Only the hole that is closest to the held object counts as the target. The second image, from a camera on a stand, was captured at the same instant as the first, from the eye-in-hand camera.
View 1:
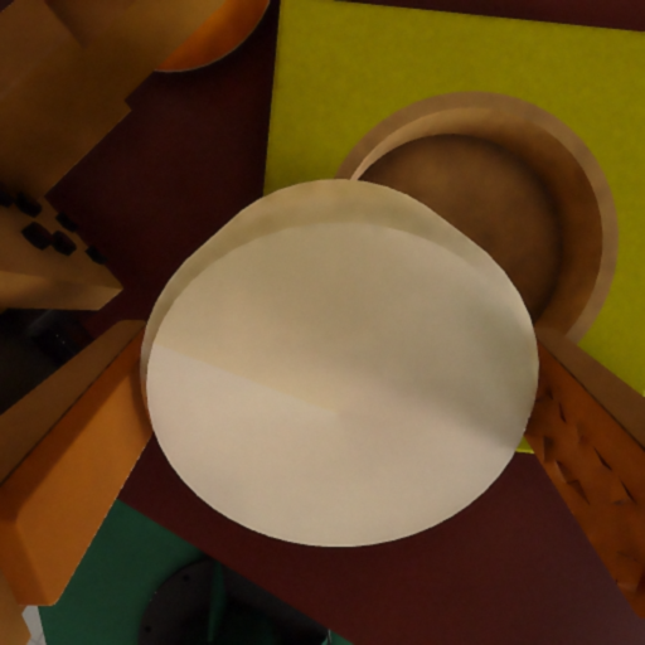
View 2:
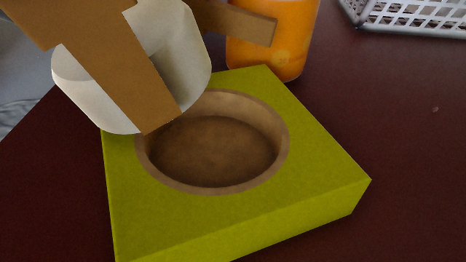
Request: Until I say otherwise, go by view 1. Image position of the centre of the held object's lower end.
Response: (335, 333)
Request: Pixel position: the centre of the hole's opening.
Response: (466, 247)
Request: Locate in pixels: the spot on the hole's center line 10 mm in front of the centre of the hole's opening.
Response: (485, 242)
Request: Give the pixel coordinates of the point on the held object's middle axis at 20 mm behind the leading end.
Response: (337, 398)
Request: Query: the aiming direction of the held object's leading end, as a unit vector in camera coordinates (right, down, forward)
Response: [0.01, -0.40, 0.91]
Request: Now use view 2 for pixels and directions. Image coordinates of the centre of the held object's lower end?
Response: (149, 82)
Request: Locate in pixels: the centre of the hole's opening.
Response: (213, 131)
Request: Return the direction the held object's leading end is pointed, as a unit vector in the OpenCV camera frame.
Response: [0.23, 0.60, 0.77]
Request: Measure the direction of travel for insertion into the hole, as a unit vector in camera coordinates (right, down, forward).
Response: [-0.05, 0.73, 0.68]
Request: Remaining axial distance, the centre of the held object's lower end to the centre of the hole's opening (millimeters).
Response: 11.0 mm
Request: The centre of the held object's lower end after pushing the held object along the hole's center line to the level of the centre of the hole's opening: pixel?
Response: (153, 104)
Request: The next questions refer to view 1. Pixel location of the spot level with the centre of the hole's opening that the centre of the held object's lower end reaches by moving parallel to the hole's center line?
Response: (334, 327)
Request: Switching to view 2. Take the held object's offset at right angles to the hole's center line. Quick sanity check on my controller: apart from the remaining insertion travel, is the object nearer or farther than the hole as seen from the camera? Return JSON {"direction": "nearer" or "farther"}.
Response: {"direction": "farther"}
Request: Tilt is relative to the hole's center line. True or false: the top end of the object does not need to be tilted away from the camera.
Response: False
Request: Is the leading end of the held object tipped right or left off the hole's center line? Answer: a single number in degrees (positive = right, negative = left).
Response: +17.9
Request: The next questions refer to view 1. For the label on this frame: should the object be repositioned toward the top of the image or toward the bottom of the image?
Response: Top
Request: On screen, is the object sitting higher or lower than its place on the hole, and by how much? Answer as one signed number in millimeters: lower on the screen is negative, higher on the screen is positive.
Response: -15.7 mm
